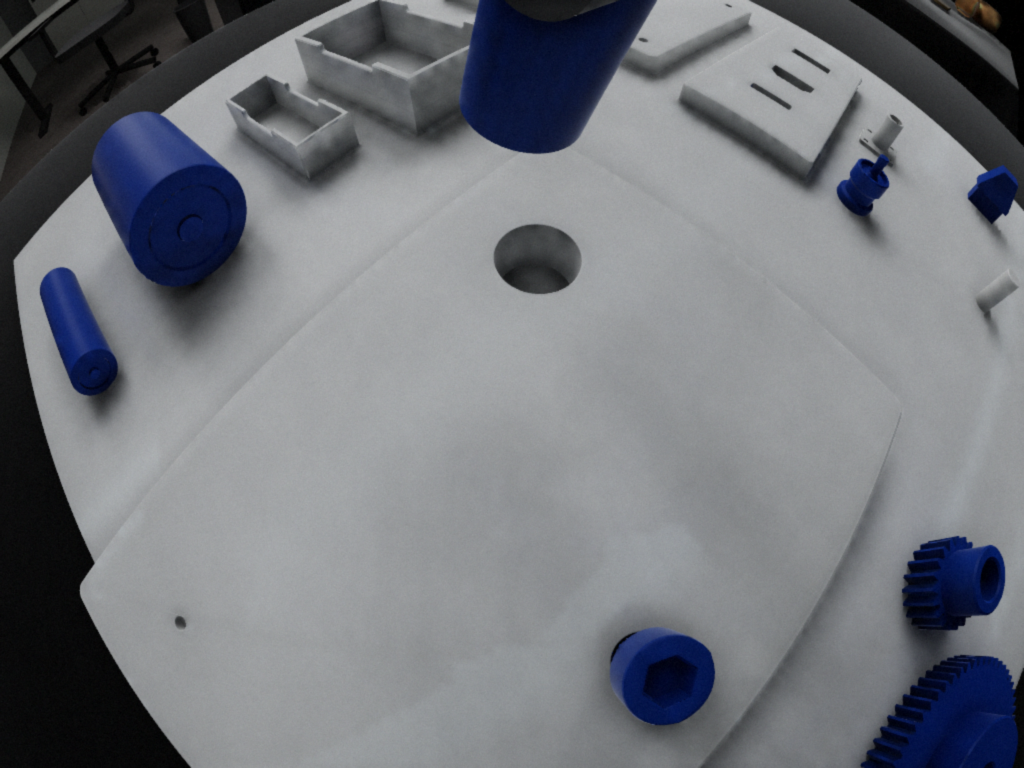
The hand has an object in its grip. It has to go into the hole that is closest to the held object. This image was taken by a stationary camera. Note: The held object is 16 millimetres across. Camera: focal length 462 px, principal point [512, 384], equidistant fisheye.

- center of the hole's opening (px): [538, 256]
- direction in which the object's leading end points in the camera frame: [-0.22, 0.19, 0.96]
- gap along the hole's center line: 36.9 mm
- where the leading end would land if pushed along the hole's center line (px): [517, 273]
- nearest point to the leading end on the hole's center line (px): [552, 93]
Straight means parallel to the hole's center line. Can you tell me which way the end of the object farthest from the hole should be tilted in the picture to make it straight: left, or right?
Left
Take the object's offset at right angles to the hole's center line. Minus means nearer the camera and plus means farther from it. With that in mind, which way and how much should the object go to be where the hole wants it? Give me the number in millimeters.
+4.1 mm
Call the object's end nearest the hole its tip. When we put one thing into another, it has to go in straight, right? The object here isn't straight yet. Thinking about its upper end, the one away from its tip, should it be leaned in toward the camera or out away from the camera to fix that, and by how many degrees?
Out away from the camera, 10 degrees.
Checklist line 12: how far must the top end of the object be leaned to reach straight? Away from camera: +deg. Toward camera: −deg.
10°
